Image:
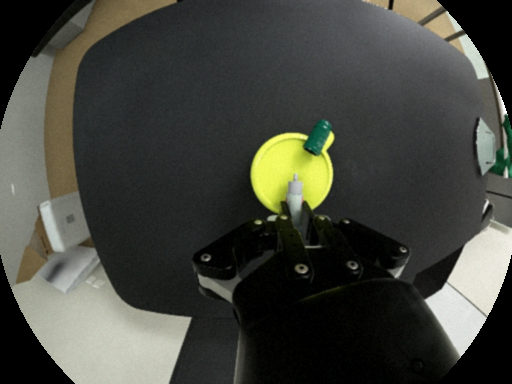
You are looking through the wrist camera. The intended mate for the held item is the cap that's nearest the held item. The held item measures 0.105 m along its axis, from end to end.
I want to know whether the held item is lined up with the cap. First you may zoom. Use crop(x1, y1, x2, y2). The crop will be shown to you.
crop(220, 110, 330, 220)
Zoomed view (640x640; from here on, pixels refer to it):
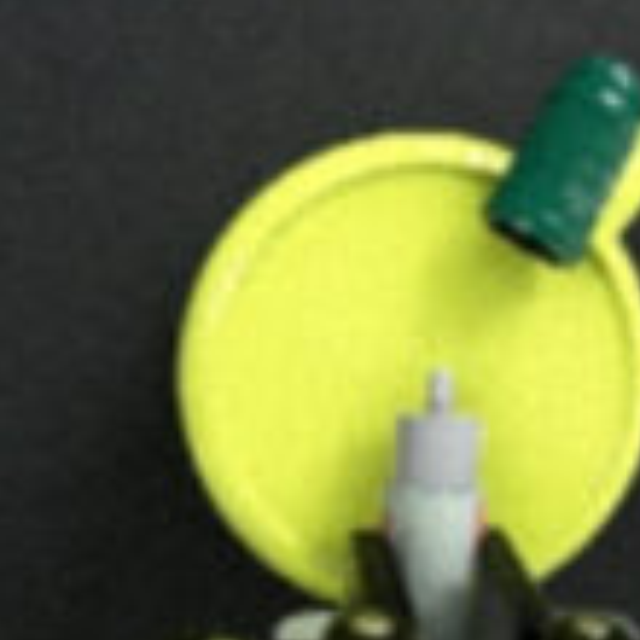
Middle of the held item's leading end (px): [441, 367]
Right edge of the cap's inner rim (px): [565, 266]
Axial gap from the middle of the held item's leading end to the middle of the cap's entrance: 0.0246 m
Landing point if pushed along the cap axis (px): [517, 232]
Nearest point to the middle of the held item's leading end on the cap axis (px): [452, 374]

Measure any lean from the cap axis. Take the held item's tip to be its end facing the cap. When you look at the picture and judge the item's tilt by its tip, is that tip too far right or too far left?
The tip is too far left.

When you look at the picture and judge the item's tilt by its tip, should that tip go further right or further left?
The tip should go further right.

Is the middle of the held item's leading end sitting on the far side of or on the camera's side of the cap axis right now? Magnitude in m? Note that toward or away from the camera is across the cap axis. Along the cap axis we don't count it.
Hard to tell from this view: probably between 0.0250 m to the camera's side and 0.0000 m. A closer look or another angle would help.
